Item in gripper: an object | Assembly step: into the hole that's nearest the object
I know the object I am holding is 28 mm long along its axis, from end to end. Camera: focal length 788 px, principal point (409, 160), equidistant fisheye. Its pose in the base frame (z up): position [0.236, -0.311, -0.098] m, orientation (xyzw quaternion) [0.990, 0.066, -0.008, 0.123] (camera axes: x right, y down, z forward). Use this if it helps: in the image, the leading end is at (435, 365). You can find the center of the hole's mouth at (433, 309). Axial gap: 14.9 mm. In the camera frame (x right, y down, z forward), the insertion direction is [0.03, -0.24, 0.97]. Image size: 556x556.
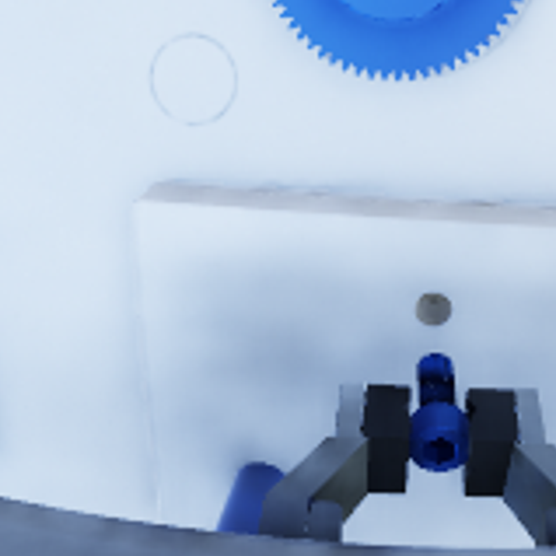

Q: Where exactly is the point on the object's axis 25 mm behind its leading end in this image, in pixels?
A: (436, 440)

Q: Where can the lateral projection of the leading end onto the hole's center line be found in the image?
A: (433, 337)

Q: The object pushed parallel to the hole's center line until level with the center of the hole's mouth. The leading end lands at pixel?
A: (435, 336)

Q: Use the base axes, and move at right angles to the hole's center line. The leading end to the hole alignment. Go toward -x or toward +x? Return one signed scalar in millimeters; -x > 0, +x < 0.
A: 1.5

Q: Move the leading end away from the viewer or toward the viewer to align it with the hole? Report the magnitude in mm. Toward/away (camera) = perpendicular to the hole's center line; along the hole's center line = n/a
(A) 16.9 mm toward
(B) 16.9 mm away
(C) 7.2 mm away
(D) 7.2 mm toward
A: D

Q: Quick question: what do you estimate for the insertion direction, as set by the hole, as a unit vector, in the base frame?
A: [0.00, 0.00, -1.00]

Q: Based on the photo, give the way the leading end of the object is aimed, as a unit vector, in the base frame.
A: [-0.04, 0.16, -0.99]

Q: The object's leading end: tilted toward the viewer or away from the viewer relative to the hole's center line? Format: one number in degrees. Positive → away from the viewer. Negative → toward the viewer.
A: -10

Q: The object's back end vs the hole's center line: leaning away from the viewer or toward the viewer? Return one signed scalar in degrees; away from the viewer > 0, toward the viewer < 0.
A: 10

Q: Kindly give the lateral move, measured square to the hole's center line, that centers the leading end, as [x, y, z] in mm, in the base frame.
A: [-1.5, 7.1, 0.0]

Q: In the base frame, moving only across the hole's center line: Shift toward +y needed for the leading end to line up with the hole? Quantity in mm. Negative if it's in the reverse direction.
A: 7.1

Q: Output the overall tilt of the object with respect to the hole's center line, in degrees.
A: 10°
